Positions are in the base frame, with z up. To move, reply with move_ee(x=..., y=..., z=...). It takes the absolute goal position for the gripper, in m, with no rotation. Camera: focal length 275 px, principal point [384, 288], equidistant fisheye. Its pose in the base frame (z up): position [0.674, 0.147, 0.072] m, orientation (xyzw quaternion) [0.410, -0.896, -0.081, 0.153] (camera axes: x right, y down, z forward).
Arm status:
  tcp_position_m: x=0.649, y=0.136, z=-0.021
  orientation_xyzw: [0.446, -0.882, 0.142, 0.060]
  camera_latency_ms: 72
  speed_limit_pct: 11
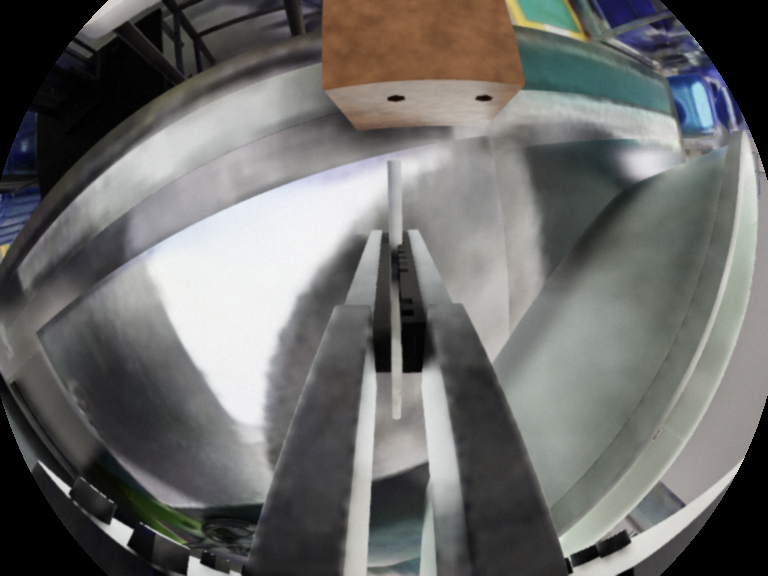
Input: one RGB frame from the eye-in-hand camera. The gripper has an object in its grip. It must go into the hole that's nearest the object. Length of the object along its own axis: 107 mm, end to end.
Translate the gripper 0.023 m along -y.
move_ee(x=0.649, y=0.113, z=-0.021)
